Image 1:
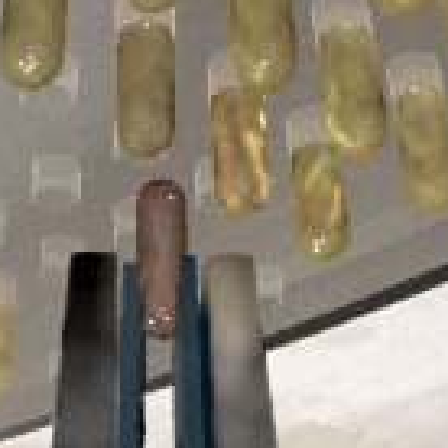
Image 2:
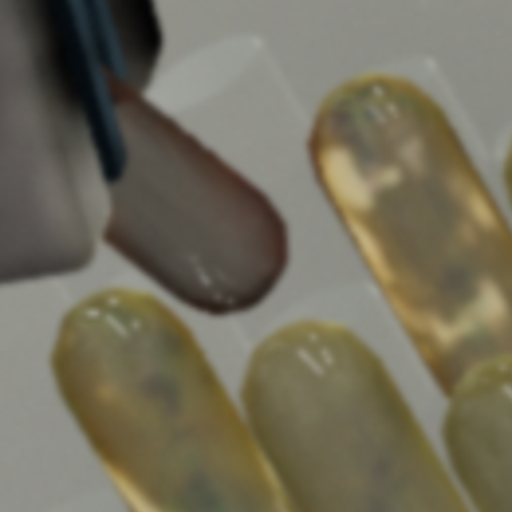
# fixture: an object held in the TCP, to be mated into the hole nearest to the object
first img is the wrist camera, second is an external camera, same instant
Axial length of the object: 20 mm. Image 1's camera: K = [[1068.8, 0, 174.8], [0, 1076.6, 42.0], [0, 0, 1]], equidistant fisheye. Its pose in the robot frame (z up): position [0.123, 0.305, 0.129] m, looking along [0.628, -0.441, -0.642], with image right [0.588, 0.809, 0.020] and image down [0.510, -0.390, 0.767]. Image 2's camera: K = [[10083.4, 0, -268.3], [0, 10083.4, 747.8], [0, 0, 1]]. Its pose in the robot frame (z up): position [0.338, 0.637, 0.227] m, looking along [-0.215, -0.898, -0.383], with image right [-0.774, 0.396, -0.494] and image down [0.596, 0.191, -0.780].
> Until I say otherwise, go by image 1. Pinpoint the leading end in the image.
(161, 178)
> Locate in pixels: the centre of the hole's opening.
(140, 154)
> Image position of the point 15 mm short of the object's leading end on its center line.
(162, 302)
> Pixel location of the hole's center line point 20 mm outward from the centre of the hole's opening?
(140, 302)
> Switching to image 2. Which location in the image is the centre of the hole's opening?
(314, 324)
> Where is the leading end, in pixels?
(273, 288)
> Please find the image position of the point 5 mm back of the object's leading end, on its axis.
(187, 220)
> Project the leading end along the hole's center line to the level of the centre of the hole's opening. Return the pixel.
(310, 351)
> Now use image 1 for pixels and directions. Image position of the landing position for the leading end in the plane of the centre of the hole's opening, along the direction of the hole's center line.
(161, 154)
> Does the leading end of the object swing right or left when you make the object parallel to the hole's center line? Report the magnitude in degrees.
left, 0.4°
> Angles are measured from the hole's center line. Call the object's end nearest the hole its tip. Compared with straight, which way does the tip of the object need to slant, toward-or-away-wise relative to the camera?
Away from the camera
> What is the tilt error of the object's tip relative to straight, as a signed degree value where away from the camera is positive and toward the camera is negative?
-21.4°
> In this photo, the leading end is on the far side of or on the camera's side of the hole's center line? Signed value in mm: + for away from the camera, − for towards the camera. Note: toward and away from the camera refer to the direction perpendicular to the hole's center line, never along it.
0.0
